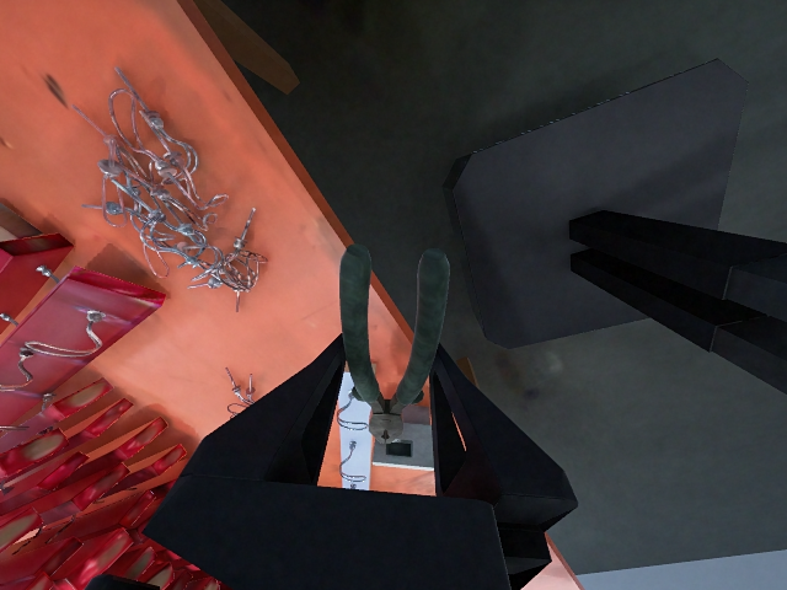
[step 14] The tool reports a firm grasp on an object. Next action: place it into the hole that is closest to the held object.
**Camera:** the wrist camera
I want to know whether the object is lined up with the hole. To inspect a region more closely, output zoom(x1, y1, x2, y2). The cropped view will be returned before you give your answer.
zoom(290, 350, 420, 480)
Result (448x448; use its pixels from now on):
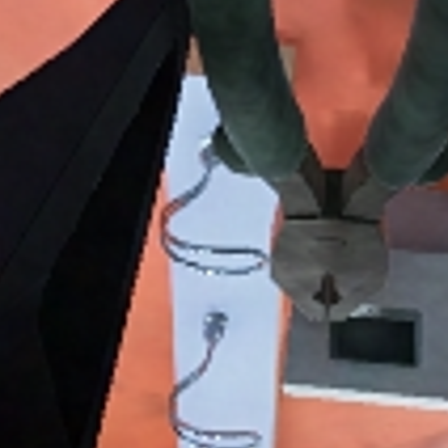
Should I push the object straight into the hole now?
Not yet. Swing the object's rear end 11.2° toward the bottom of the picture, pivoting on its leading end. Shift the object 12.3 mm to the right and 2.9 mm toward the bottom of the picture. Then guide it straight in.
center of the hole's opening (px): [375, 334]
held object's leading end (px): [326, 309]
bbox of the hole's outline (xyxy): [327, 302, 421, 368]
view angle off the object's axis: 20.4°
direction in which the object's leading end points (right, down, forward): [-0.05, 0.78, 0.62]
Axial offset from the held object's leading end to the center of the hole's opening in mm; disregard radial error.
Unclear when looking along the axis: roughly 0 to 23 mm. A side view would help.
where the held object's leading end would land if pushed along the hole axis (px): [325, 320]
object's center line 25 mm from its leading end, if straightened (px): [328, 287]
